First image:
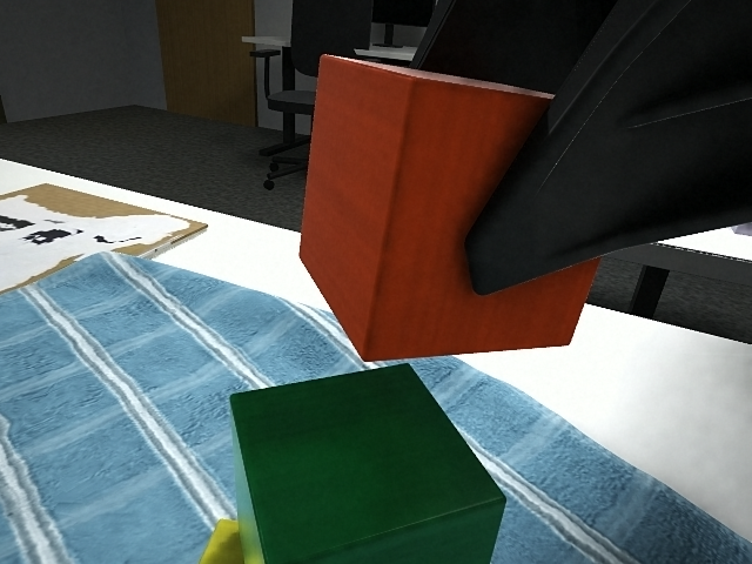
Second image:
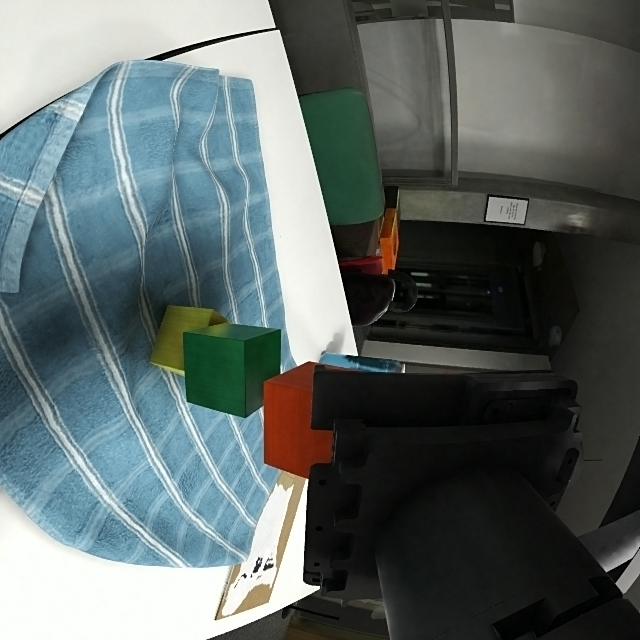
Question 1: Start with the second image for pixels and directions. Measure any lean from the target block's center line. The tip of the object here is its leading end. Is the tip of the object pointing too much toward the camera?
No
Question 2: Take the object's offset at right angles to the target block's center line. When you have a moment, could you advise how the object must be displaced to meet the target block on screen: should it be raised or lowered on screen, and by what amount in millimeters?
Raised, 21.6 mm
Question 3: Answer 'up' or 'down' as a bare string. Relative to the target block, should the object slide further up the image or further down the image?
up
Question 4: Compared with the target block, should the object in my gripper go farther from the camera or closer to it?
It should go farther from the camera.
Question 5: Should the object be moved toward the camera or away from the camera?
away from the camera
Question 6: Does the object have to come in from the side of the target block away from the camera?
No
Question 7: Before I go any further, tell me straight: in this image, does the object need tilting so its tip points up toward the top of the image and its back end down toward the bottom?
No
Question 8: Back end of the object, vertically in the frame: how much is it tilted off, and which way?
4°, down
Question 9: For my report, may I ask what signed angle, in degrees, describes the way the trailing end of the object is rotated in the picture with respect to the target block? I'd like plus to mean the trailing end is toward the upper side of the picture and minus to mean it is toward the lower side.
-4°
